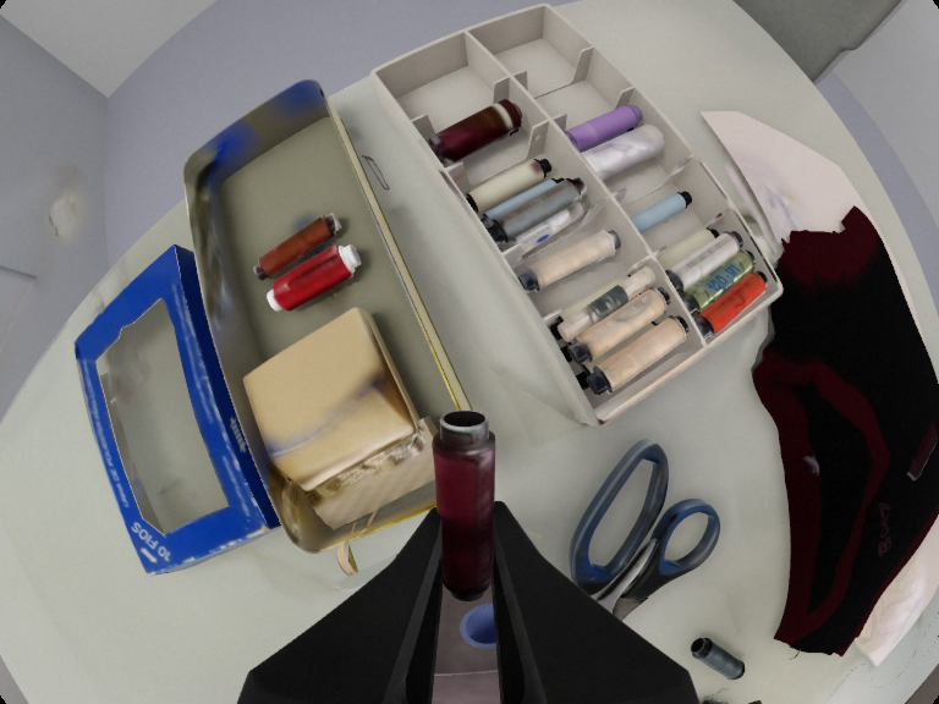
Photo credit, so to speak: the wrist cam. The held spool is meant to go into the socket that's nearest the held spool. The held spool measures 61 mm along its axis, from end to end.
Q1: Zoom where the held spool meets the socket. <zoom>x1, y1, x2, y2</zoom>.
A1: <zoom>340, 410, 620, 690</zoom>
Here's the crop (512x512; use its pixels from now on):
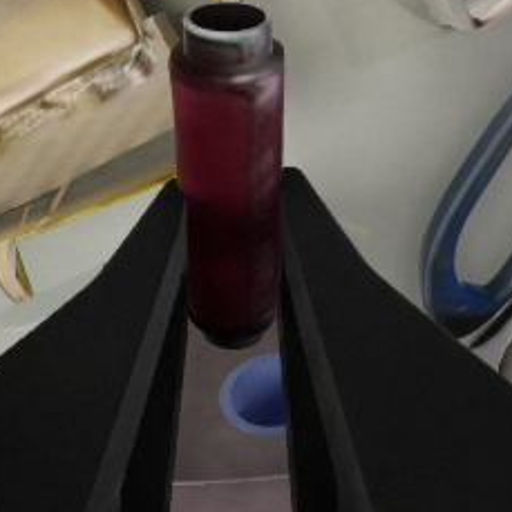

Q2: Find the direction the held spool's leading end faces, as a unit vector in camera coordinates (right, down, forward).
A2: [0.01, 0.97, 0.23]

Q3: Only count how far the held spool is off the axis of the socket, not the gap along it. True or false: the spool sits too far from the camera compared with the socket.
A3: False

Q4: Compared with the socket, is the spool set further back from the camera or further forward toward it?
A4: Further forward

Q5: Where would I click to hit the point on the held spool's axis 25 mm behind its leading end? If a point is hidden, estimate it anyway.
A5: (231, 221)

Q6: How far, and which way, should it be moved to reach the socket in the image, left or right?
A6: 3.9 mm right

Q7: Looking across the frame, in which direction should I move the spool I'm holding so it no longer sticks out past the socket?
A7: To the right.

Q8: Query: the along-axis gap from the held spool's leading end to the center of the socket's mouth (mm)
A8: 23.8

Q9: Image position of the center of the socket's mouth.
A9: (273, 392)

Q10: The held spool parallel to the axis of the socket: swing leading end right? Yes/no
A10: yes

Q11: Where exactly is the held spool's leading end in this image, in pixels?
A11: (233, 326)

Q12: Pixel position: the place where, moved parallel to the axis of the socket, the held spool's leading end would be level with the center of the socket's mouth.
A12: (255, 401)

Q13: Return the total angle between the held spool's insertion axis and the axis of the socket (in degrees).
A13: 9
